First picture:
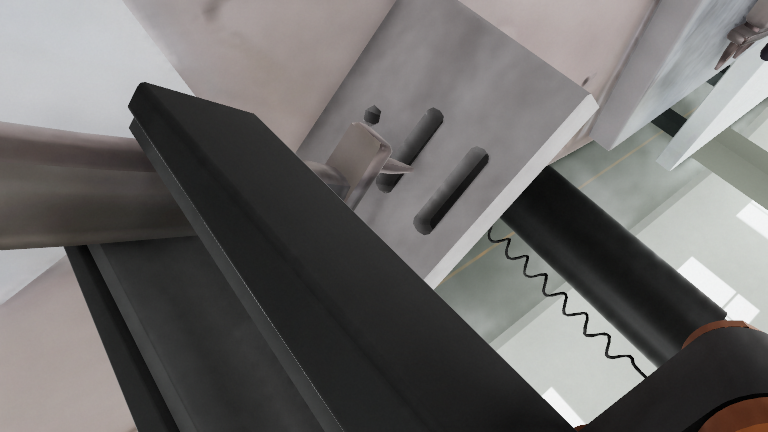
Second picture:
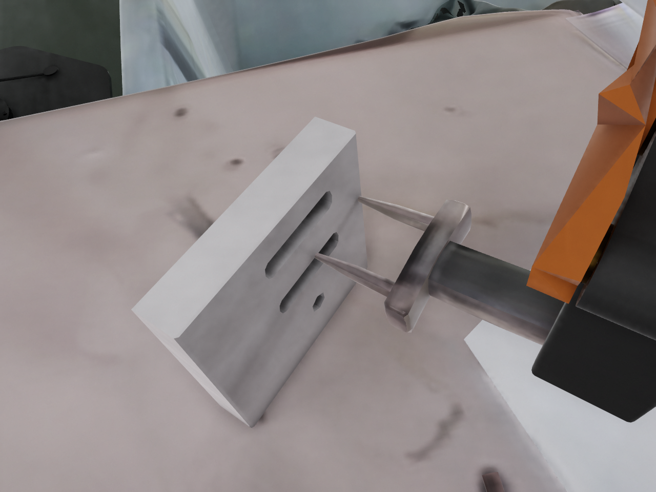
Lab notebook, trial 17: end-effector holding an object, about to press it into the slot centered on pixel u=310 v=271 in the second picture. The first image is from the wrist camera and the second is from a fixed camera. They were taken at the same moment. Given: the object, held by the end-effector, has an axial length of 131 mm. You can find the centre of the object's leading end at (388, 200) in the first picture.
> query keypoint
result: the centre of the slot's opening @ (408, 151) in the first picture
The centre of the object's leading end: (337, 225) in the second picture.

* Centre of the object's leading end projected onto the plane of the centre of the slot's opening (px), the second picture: (337, 225)
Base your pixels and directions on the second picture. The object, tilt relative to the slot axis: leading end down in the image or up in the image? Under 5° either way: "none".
none
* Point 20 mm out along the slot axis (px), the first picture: (371, 139)
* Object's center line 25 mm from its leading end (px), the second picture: (412, 254)
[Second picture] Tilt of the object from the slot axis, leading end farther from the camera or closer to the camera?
Farther
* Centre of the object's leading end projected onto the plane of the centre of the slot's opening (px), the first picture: (388, 200)
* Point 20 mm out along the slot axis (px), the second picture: (368, 301)
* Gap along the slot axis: 0 mm
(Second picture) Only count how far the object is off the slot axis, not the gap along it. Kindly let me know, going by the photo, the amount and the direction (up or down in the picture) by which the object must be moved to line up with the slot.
Down, 16 mm
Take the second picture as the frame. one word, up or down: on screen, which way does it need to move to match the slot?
down
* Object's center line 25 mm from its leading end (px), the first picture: (341, 199)
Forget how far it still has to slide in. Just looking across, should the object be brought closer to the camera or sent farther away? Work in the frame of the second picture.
closer
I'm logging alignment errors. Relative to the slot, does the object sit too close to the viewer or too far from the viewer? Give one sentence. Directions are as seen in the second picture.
It sits too far from the viewer.
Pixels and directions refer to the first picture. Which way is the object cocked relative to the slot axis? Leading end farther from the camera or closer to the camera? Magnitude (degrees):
5° farther
